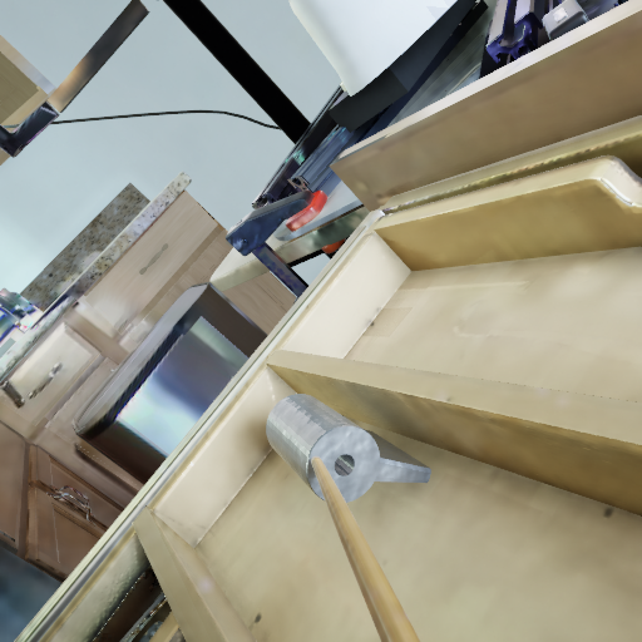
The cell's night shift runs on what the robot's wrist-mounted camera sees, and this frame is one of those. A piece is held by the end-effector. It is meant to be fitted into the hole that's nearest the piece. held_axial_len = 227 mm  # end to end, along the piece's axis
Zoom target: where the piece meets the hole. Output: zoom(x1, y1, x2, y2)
zoom(220, 370, 370, 520)
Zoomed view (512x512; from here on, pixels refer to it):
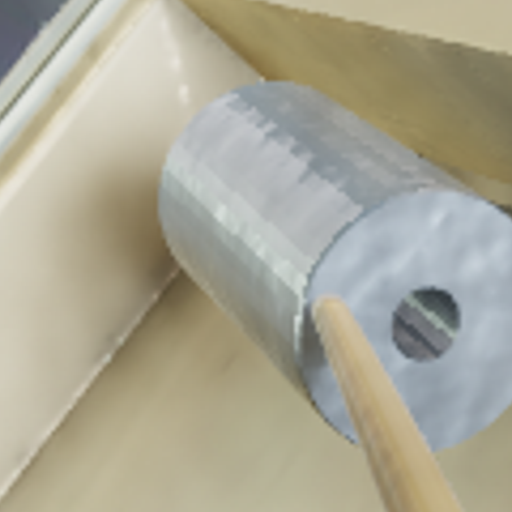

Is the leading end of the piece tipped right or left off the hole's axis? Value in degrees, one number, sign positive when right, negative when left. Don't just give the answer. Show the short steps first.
Leading end at (328, 308)
20 mm back along its center line: (374, 408)
If it were straight, that would be at (412, 386)
The difference has a component of 36.3 px left
At about 11.35 px/mm, that's 36.3 / 11.35 = 3.2 mm
Its back end leans asin(3.2 / 20) = 9° that way, so its leading end points right
Answer: 9

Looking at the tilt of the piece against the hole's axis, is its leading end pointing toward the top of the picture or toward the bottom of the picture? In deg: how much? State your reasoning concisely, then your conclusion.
Leading end at (328, 308)
20 mm back along its center line: (374, 408)
If it were straight, that would be at (412, 386)
The difference has a component of 18.5 px toward the bottom of the picture
At about 11.67 px/mm, that's 18.5 / 11.67 = 1.6 mm
Its back end leans asin(1.6 / 20) = 5° that way, so its leading end points toward the top of the picture
Answer: 5° up

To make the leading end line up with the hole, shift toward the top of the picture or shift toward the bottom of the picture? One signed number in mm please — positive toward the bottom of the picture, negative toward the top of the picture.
3.1

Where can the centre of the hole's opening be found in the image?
(426, 324)

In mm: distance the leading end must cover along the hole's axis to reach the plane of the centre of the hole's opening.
0.9 mm

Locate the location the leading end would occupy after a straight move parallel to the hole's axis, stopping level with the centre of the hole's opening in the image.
(325, 305)
